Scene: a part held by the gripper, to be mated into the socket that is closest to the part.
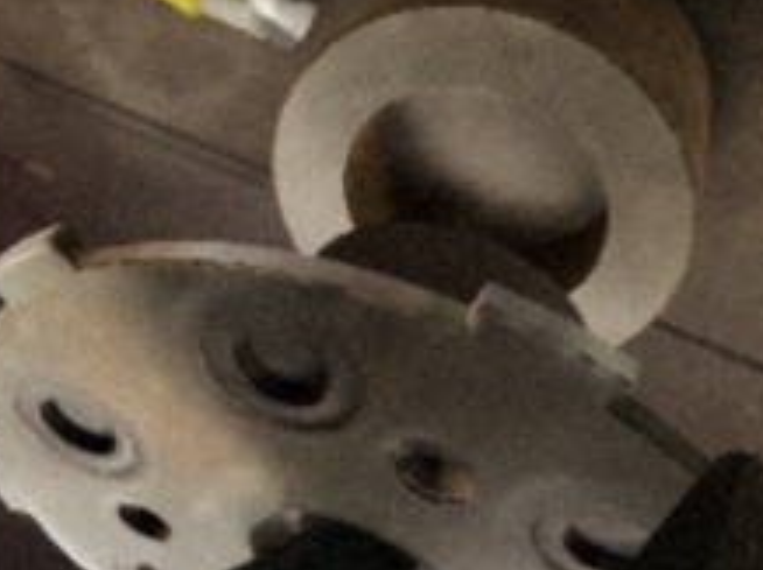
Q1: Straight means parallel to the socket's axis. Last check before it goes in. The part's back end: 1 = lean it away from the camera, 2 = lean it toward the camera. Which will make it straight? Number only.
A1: 2

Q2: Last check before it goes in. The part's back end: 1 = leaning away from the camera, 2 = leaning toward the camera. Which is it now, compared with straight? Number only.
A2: 1

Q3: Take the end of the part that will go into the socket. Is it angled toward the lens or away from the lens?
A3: Toward the lens

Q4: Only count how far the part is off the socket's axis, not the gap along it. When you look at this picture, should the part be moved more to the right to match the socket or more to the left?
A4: left

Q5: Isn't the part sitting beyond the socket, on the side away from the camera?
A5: No

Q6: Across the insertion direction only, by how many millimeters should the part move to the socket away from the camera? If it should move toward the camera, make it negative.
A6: +3.2 mm

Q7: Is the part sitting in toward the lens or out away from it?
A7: in
